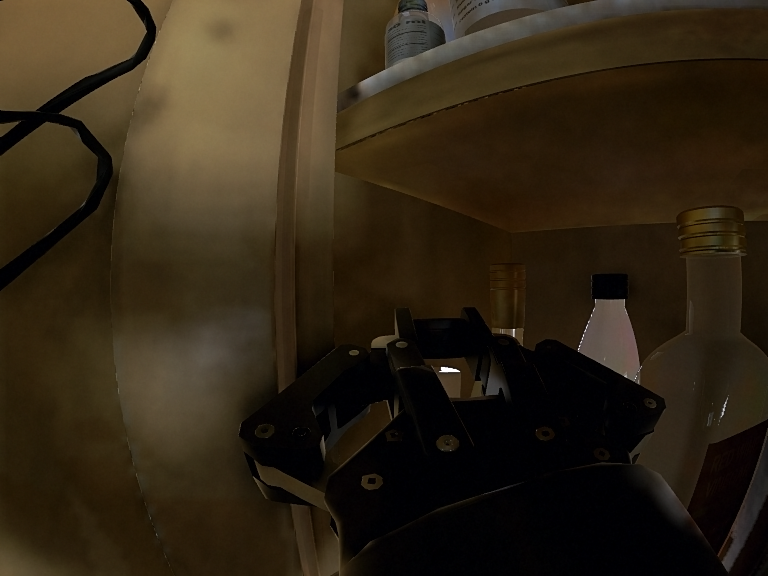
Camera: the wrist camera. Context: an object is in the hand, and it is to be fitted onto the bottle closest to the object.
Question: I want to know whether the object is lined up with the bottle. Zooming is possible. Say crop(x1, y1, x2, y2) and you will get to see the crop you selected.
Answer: crop(390, 300, 490, 400)
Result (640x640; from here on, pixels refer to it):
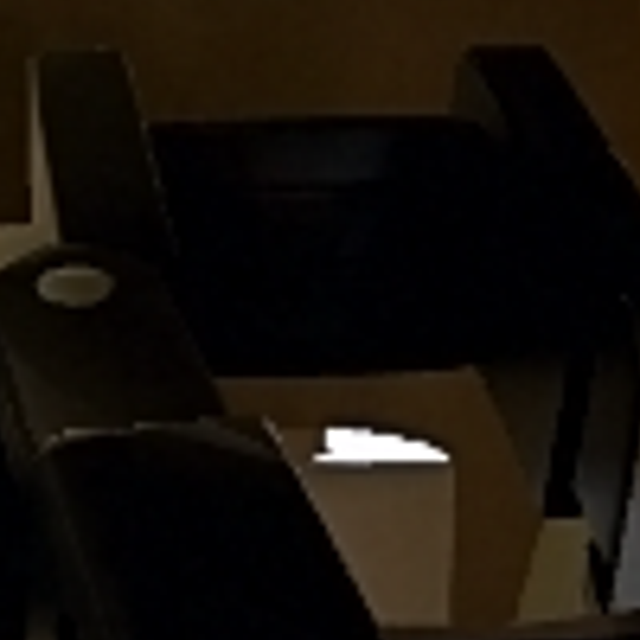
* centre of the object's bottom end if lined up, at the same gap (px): (298, 365)
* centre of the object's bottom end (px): (302, 365)

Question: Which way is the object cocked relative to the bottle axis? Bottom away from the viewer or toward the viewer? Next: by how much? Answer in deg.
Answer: toward, 8°
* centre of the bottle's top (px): (296, 466)
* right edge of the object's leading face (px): (491, 361)
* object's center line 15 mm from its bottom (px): (300, 174)

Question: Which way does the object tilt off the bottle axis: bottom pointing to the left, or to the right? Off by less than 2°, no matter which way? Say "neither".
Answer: neither
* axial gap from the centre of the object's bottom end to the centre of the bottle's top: 8.2 mm
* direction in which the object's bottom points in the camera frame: [0.00, 0.99, -0.14]
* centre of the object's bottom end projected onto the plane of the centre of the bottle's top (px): (300, 466)
